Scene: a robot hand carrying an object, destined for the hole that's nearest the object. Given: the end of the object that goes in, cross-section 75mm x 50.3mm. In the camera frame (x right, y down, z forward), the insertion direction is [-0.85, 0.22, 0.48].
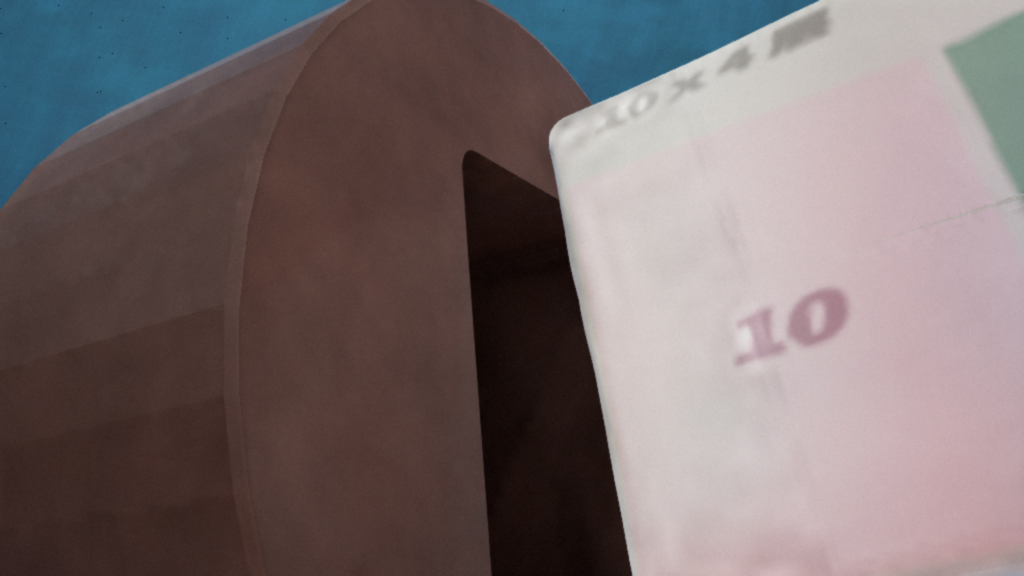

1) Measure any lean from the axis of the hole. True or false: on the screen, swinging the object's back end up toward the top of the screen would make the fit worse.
True
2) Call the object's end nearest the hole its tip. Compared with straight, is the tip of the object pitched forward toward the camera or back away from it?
The tip is pitched forward toward the camera.
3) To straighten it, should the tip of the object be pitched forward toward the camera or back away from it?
The tip should be pitched back away from the camera.
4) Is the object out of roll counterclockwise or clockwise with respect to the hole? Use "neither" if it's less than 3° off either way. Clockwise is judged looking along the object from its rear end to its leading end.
clockwise
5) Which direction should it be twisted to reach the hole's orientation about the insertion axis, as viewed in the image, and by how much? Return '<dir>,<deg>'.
counterclockwise,5.7
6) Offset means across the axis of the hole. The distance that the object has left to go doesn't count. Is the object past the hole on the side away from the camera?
Yes
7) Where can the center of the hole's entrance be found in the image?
(568, 416)
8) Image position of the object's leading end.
(648, 390)
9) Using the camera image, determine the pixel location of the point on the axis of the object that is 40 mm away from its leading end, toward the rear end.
(915, 308)
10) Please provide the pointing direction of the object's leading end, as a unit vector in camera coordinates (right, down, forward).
[-0.84, 0.32, 0.43]
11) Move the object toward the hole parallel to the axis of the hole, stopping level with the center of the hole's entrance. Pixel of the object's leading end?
(571, 404)
